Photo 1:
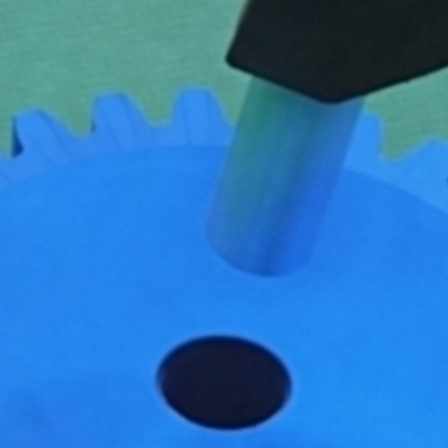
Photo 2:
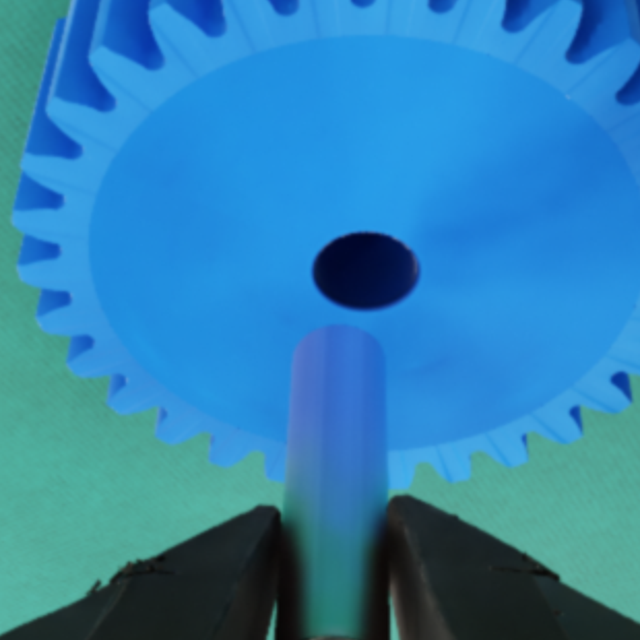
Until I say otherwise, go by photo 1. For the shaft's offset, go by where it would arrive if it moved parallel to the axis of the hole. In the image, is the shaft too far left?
No
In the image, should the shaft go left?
Yes
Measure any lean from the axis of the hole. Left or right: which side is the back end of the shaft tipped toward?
Right
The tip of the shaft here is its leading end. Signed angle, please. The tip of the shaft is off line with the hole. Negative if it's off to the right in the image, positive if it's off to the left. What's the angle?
9°
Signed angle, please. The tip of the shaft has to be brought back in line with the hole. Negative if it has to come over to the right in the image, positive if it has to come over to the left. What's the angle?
-9°
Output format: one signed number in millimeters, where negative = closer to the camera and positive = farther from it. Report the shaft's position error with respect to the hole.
3.2
